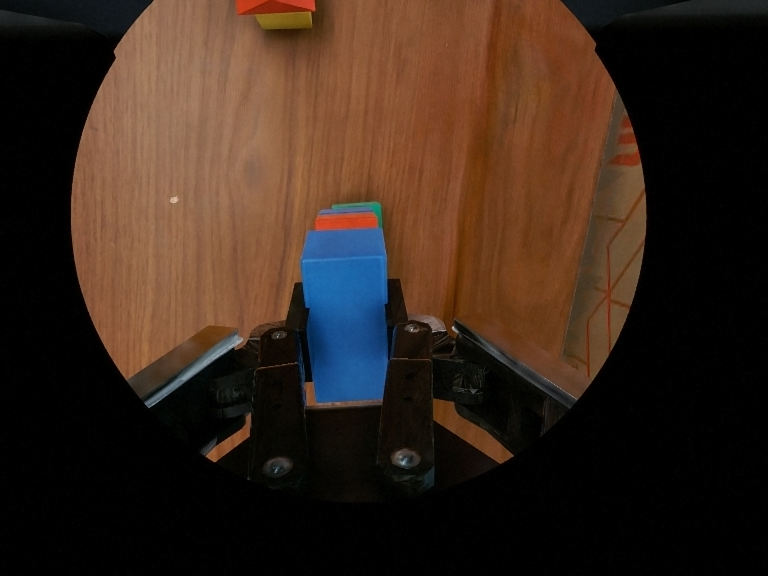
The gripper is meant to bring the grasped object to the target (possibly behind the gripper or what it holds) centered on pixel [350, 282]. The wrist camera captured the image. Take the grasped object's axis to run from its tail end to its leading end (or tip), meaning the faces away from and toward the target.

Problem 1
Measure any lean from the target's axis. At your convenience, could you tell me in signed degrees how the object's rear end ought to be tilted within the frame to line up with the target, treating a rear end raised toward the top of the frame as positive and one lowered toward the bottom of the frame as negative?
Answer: +13°
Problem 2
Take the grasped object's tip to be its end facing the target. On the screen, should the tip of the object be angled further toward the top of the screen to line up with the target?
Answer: No
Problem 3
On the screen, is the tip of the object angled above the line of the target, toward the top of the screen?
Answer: Yes
